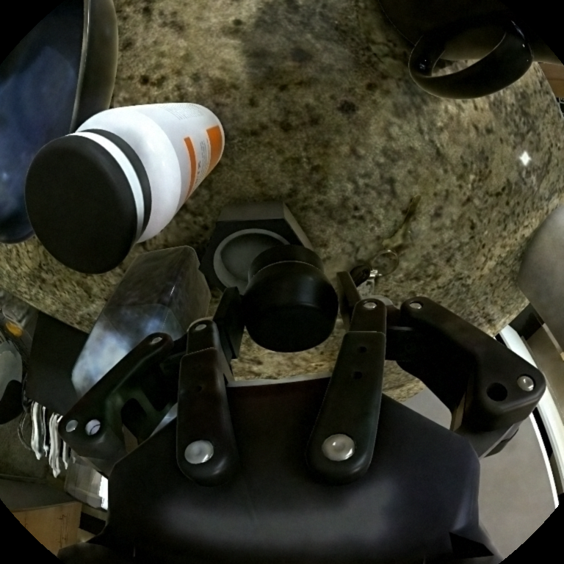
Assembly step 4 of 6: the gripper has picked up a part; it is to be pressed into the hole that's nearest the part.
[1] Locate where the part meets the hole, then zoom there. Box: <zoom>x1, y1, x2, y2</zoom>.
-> <zoom>150, 120, 420, 390</zoom>
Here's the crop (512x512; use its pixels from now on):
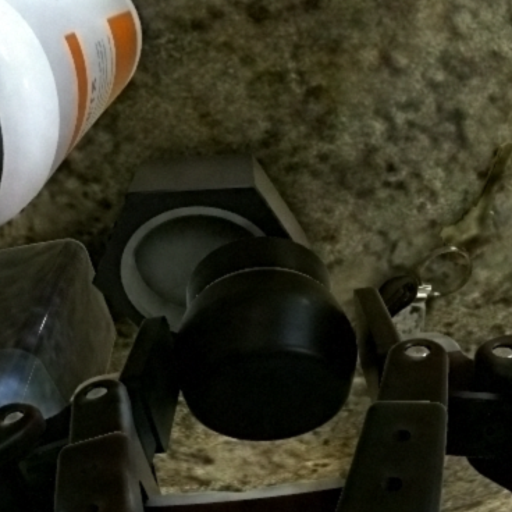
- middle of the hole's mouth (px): (200, 278)
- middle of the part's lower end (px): (259, 295)
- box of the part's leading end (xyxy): [186, 235, 331, 343]
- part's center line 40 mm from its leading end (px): (269, 396)
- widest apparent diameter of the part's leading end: 146 px
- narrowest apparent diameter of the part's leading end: 107 px
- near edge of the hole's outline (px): (197, 214)
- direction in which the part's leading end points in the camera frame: [-0.05, -0.69, 0.72]
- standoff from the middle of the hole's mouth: 8.4 mm
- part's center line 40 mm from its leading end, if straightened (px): (266, 391)
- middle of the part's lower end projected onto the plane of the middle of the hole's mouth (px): (258, 280)
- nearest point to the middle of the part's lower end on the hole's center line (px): (199, 293)
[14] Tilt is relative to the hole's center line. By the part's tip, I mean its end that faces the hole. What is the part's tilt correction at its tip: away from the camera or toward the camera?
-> The tip needs 4° away from the camera.
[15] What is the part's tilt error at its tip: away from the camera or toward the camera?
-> The tip is off by 4° toward the camera.
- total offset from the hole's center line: 19.8 mm
